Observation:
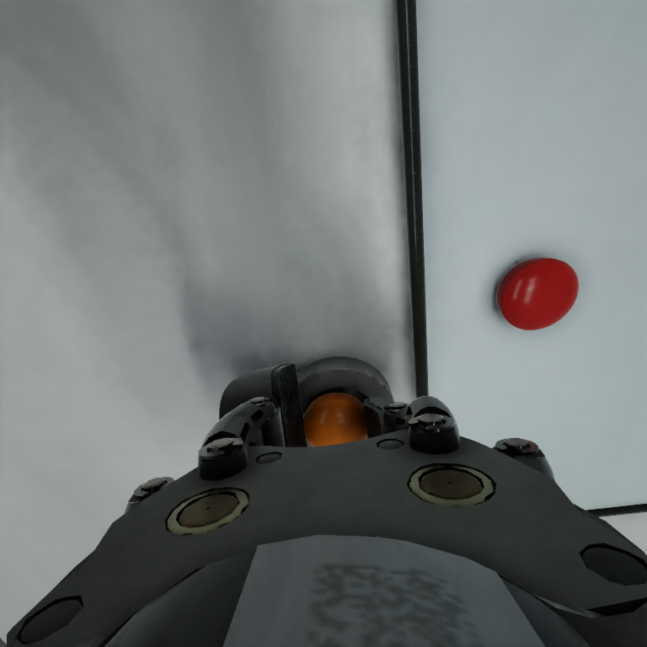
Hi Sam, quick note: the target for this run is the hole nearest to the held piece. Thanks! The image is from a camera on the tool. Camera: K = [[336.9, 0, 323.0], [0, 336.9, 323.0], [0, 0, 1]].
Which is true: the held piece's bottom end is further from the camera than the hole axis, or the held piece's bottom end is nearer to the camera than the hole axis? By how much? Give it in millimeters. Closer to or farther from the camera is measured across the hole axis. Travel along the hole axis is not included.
1.6 mm nearer
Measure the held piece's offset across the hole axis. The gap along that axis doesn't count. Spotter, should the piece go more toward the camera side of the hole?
No
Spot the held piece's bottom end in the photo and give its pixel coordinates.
(336, 418)
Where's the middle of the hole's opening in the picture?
(339, 417)
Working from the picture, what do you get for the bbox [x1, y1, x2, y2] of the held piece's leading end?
[304, 391, 367, 443]
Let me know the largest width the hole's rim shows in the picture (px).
72
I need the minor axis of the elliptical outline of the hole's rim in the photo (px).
58
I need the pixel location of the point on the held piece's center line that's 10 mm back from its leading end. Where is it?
(337, 433)
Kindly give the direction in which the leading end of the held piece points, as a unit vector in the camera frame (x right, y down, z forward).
[-0.02, -0.39, 0.92]
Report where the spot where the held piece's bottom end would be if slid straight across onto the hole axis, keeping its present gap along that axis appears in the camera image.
(339, 420)
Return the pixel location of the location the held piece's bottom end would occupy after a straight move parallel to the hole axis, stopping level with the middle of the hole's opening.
(335, 414)
